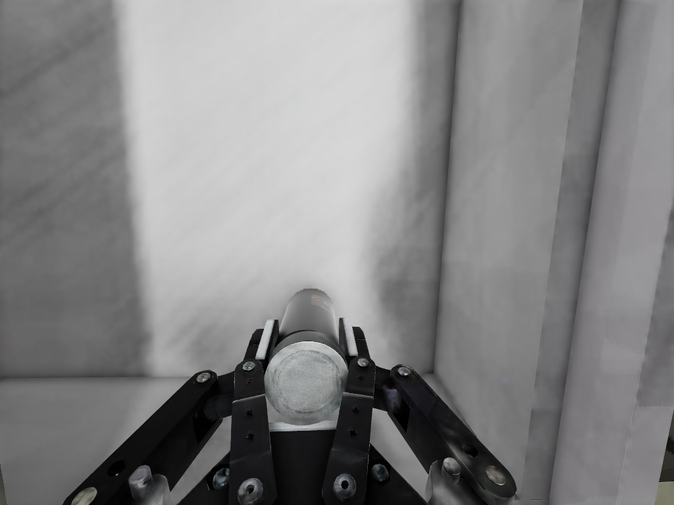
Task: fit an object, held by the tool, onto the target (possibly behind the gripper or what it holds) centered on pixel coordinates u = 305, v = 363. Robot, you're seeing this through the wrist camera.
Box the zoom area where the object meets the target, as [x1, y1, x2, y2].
[250, 270, 400, 420]
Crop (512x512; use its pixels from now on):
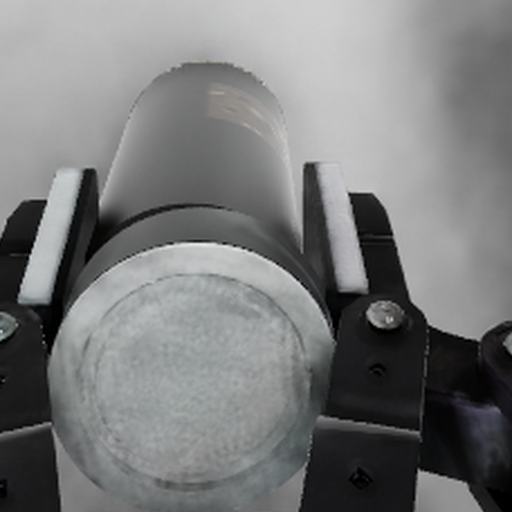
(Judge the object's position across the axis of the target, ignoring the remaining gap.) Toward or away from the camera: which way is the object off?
Toward the camera
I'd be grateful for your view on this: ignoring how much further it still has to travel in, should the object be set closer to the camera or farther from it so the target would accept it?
farther
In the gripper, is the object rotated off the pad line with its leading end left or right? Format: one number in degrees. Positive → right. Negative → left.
1
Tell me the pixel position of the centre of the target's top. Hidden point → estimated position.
[187, 319]
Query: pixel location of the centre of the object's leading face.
[197, 335]
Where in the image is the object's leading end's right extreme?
[330, 345]
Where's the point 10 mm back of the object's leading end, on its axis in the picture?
[194, 372]
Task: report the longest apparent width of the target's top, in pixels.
245 px
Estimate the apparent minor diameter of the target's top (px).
223 px
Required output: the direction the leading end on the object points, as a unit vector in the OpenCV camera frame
[-0.05, -0.12, 0.99]
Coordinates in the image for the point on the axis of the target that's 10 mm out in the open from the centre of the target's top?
[183, 353]
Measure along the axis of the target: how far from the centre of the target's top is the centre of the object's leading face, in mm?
12.7 mm
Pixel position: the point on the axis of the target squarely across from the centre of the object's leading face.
[182, 363]
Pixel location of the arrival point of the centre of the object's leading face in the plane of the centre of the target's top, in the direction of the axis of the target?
[201, 293]
